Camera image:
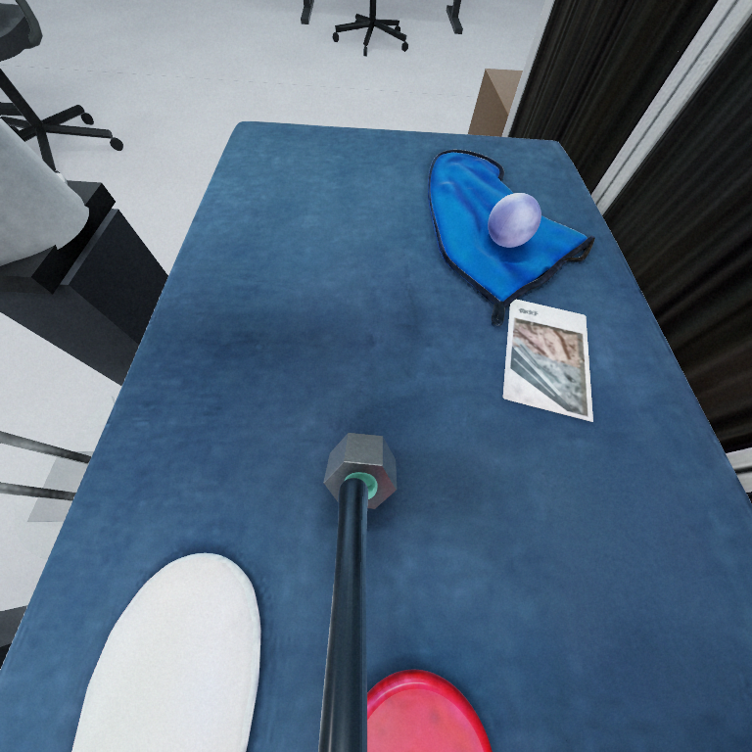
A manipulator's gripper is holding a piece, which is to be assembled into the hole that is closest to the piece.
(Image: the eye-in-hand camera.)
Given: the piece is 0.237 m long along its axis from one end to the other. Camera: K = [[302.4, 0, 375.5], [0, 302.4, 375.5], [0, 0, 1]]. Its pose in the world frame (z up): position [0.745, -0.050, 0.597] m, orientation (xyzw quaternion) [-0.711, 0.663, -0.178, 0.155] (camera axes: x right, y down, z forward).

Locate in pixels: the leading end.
(353, 488)

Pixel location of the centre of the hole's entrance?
(360, 486)

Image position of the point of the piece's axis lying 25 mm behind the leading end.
(352, 520)

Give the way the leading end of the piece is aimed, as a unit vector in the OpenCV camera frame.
[-0.03, -0.47, 0.88]

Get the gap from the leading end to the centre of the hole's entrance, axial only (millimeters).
6

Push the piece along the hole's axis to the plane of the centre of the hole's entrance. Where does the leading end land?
(354, 480)

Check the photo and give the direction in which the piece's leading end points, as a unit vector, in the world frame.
[0.82, 0.05, -0.57]

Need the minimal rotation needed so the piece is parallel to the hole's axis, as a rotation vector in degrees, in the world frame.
[-2, -1, -3]

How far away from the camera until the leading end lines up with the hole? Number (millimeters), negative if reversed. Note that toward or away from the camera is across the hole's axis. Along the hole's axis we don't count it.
6

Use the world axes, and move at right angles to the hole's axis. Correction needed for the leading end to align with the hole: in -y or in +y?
-y

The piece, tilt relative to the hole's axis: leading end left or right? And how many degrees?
3° left

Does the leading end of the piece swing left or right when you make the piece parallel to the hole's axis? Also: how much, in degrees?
3° right

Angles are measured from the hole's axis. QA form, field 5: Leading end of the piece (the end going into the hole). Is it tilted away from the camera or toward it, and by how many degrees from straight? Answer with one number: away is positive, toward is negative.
2°

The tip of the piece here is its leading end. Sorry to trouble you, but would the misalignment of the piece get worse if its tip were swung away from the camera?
Yes
